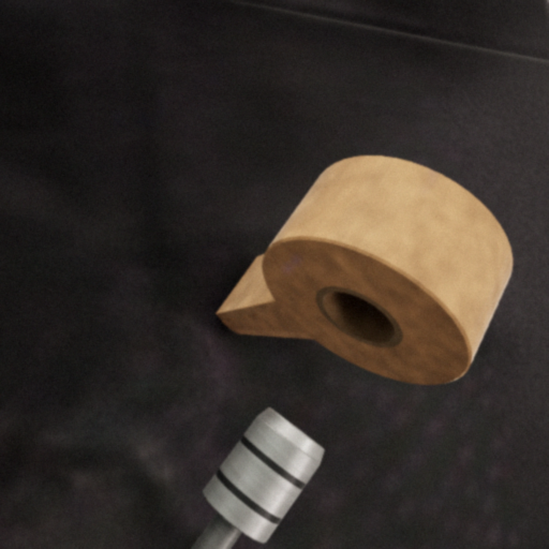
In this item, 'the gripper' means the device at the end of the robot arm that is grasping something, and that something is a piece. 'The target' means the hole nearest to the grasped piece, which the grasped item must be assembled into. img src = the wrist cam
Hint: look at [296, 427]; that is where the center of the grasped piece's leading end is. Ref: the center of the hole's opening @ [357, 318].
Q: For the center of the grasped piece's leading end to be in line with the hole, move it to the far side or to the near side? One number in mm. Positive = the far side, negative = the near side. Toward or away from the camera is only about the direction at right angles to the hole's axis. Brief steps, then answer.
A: Leading end at [296, 427], hole at [357, 318]
Gap along the axis ≈ 33.6 mm
Pushed straight in, it lands at [361, 316]
Its miss has a component of 3.6 px to the near side
Scale that way ≈ 1.72 px/mm
Offset = 3.6 / 1.72 = 2.1 mm
=> 2.1

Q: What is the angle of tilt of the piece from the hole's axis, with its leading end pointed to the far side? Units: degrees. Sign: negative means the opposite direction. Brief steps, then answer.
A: If it were straight, the piece would be seen about 76° from end-on
It's seen about 90° from end-on
Its tail end leans 90 - 76 = 14° to the far side, so its leading end points to the near side
=> -14

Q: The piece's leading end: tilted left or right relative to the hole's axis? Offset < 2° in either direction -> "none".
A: right
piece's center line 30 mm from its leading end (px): [217, 539]
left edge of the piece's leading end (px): [267, 405]
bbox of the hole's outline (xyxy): [322, 291, 394, 342]
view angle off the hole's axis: 64°
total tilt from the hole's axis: 15°
